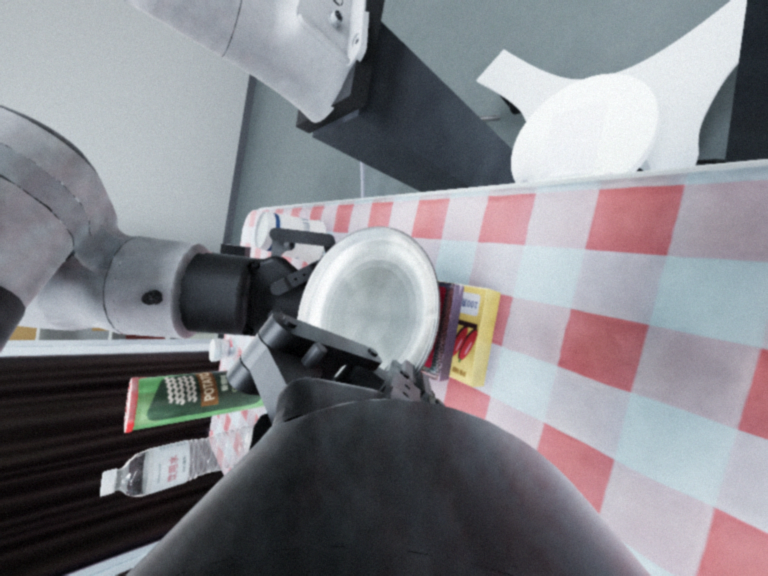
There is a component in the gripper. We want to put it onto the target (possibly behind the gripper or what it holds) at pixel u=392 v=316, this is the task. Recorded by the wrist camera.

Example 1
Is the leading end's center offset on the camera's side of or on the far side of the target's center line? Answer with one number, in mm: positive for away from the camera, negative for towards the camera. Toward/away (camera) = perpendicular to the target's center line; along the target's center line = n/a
-19.2

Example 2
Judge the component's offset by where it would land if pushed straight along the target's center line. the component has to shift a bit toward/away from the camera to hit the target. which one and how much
away, 19.2 mm

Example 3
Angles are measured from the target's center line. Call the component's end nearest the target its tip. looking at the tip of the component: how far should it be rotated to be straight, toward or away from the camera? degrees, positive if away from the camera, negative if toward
-9°

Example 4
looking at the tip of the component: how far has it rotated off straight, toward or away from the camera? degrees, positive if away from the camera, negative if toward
+9°

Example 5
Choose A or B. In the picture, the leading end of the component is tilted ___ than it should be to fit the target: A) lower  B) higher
A

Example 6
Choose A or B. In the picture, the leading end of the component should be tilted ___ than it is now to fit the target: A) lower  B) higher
B

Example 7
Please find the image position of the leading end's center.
(367, 316)

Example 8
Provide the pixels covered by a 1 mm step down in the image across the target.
1.1

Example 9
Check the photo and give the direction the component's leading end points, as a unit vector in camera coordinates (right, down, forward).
[0.61, 0.26, 0.75]

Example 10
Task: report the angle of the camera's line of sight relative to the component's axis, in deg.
42°

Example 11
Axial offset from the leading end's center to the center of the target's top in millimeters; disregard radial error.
46.3 mm

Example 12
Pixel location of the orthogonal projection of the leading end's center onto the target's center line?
(353, 314)

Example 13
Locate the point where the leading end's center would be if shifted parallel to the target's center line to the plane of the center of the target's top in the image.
(407, 318)

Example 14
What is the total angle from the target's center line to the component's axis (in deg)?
12°
